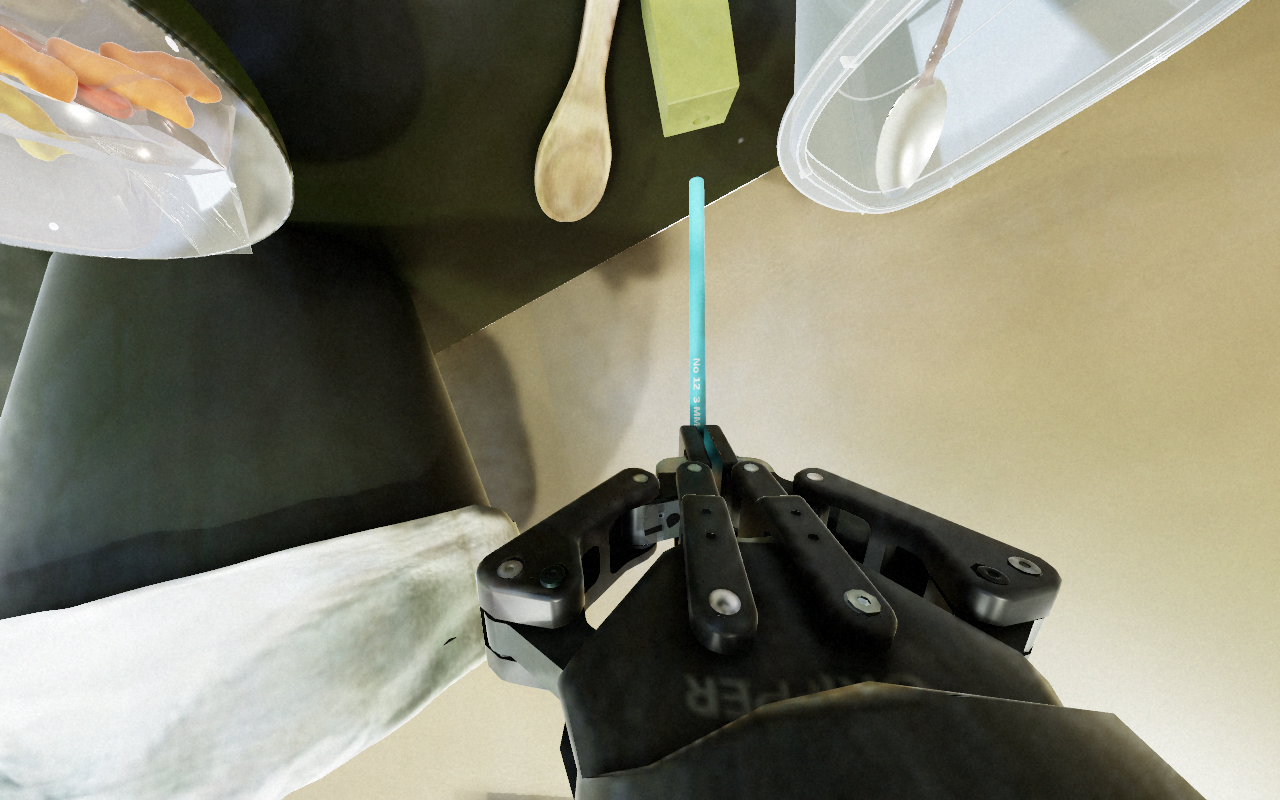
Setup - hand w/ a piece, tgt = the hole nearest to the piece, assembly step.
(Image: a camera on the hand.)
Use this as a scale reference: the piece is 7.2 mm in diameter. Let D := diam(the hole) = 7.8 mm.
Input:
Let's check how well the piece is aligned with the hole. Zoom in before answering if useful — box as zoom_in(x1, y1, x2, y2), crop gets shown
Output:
zoom_in(600, 60, 780, 240)
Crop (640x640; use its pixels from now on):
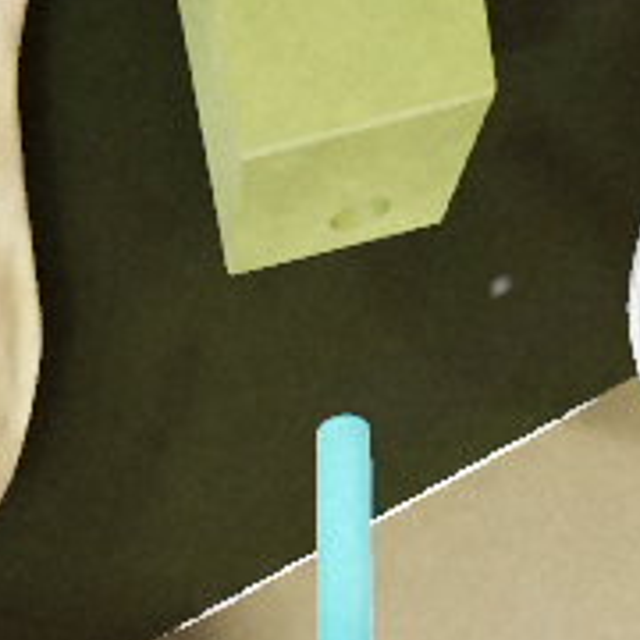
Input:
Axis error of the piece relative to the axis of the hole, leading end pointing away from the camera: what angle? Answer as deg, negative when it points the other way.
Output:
22
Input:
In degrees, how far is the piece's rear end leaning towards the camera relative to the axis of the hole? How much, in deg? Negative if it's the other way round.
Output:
22
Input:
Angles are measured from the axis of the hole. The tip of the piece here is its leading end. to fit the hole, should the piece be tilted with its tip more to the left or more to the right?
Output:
left
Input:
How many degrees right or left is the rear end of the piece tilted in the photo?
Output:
8° left.
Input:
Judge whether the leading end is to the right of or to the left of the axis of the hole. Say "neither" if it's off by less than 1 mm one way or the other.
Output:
Left
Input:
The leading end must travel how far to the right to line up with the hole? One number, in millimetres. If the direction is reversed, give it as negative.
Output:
7
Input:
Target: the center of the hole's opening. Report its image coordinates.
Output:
(360, 214)
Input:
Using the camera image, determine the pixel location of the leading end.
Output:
(343, 429)
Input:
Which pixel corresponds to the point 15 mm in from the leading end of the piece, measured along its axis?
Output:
(343, 533)
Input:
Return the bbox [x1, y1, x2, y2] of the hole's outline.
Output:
[330, 198, 390, 230]
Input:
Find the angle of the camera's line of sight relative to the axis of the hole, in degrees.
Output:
69°
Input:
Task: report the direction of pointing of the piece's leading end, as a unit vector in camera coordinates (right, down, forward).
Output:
[0.01, -0.99, 0.11]
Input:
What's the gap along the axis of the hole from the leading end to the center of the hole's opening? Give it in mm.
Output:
24 mm
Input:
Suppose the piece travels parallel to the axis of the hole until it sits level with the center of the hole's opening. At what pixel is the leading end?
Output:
(309, 229)
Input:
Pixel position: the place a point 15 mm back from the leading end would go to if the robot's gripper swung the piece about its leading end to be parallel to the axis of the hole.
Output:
(362, 546)
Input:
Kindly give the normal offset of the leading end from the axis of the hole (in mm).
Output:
7 mm
